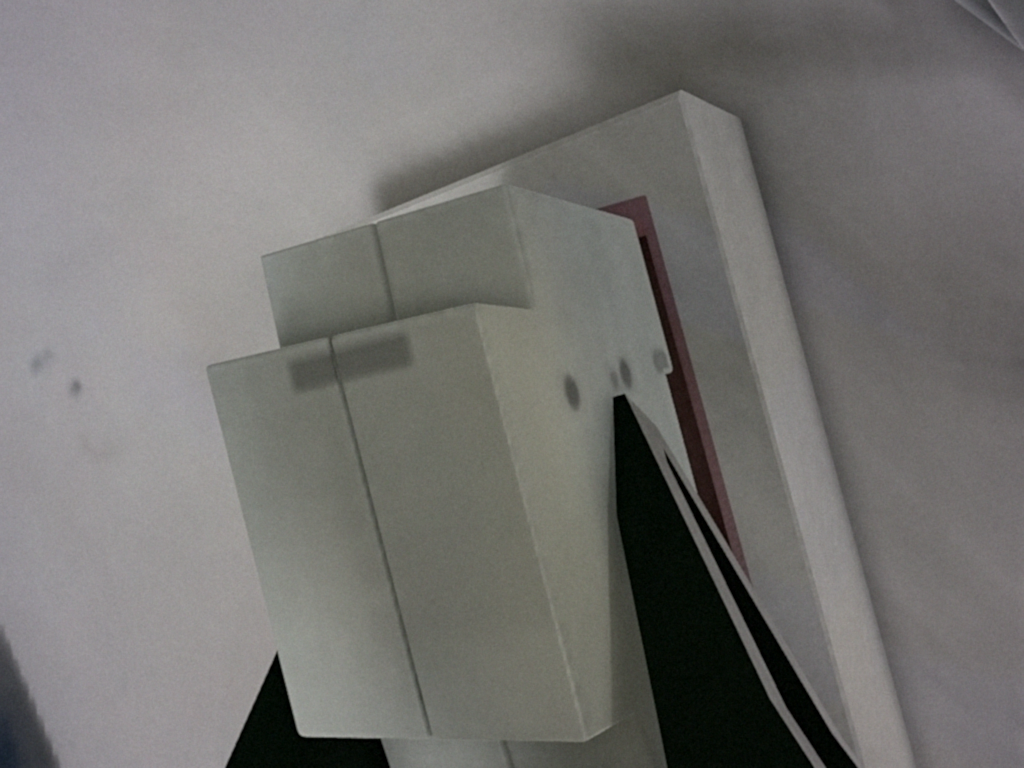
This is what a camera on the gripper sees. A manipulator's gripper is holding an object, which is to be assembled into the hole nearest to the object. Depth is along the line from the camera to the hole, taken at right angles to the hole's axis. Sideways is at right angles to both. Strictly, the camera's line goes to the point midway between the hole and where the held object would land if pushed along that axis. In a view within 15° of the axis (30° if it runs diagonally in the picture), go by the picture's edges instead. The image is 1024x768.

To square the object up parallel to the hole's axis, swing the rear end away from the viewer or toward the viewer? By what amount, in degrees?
Away, 1.5 degrees

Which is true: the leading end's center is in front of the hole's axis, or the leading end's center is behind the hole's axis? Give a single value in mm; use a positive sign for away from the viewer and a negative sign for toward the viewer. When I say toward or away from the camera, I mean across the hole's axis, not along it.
-9

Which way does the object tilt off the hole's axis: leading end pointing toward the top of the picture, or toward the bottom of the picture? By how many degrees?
Up, 1.1 degrees

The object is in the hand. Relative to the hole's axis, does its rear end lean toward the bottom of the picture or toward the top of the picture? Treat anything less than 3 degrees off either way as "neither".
neither

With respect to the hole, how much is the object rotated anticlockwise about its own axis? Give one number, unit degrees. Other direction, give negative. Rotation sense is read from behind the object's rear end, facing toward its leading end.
-0.5

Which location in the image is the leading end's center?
(587, 472)

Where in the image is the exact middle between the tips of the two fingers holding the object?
(509, 454)

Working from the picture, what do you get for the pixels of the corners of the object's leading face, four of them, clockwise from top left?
(430, 270), (628, 202), (760, 696), (550, 710)

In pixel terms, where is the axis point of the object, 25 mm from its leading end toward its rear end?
(510, 518)

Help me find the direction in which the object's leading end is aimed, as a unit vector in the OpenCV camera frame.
[0.44, -0.13, 0.89]

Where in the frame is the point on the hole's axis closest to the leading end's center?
(538, 496)
